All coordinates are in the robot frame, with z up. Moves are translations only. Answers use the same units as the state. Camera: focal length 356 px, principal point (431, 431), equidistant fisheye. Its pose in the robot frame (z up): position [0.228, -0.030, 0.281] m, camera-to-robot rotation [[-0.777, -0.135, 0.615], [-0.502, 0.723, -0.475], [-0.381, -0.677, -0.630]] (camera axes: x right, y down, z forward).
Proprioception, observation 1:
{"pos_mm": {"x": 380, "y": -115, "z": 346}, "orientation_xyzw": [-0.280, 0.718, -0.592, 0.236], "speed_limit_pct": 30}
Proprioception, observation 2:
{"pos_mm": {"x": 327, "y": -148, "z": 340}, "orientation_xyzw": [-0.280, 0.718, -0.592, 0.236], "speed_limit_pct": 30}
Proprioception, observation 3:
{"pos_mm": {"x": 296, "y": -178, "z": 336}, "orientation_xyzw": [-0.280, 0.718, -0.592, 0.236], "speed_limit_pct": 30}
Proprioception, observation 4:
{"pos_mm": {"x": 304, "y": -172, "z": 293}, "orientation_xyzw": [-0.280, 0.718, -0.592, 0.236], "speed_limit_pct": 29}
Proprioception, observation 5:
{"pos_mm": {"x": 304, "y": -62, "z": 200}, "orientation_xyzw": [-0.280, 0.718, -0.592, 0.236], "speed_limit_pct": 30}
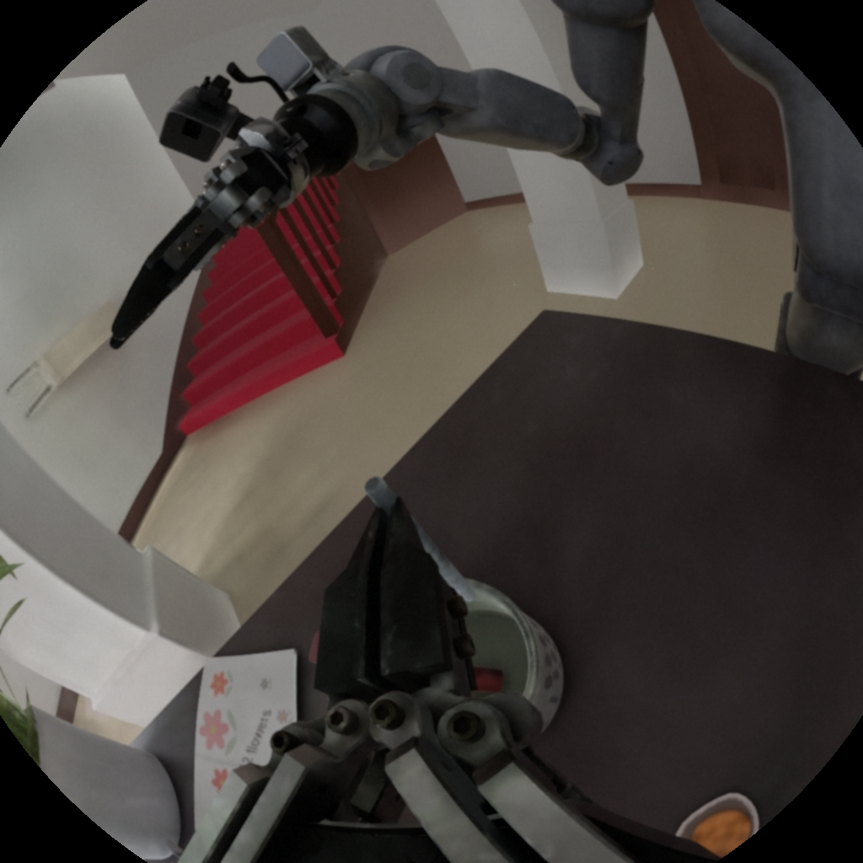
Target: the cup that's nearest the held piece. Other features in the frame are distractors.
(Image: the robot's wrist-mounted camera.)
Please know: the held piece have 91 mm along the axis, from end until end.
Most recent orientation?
[-0.280, 0.718, -0.592, 0.236]
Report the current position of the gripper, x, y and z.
{"x": 304, "y": -62, "z": 200}
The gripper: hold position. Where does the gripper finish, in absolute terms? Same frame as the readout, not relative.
{"x": 304, "y": -62, "z": 200}
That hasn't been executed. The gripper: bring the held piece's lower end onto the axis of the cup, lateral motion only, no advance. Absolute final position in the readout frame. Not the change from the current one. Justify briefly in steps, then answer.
Now at {"x": 304, "y": -62, "z": 200}
Move by {"x": 0, "y": 39, "z": 0}
x: 304 + 0 = 304
y: -62 + 39 = -23
z: 200 + 0 = 200
=> {"x": 304, "y": -23, "z": 200}
